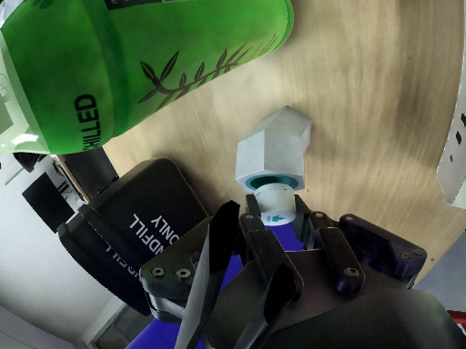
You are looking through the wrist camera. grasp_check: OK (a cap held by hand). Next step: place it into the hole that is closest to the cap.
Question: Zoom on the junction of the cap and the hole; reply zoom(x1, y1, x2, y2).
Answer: zoom(230, 150, 330, 250)
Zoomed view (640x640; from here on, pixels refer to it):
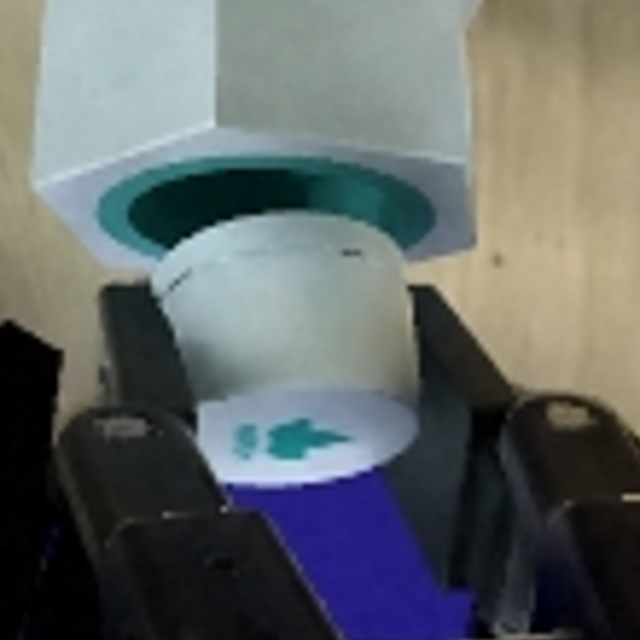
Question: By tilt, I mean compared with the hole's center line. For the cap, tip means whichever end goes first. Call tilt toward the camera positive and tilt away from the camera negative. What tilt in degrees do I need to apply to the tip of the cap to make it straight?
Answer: +11°
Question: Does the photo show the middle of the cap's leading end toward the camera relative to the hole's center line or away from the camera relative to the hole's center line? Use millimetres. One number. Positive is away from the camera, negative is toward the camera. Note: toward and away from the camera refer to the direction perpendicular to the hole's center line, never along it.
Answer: -2.9
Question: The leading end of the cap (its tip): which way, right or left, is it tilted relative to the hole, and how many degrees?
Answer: Left, 5°
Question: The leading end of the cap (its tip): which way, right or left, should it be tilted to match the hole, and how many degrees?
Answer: Right, 5°
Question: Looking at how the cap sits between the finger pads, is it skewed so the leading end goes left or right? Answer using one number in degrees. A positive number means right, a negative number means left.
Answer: 1
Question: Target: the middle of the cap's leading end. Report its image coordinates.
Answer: (278, 276)
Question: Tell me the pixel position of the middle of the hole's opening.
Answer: (265, 221)
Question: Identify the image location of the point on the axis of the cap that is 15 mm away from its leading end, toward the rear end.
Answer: (288, 394)
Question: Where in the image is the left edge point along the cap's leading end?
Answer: (151, 285)
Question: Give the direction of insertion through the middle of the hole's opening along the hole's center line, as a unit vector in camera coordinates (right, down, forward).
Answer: [0.08, -0.92, 0.38]
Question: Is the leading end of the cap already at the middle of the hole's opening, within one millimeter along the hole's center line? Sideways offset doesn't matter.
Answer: No
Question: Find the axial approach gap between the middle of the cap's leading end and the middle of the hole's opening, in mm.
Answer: 8.0
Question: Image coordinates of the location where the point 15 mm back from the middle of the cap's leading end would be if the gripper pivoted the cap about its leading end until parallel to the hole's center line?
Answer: (275, 402)
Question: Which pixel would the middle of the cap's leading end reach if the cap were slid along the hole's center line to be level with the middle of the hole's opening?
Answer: (279, 212)
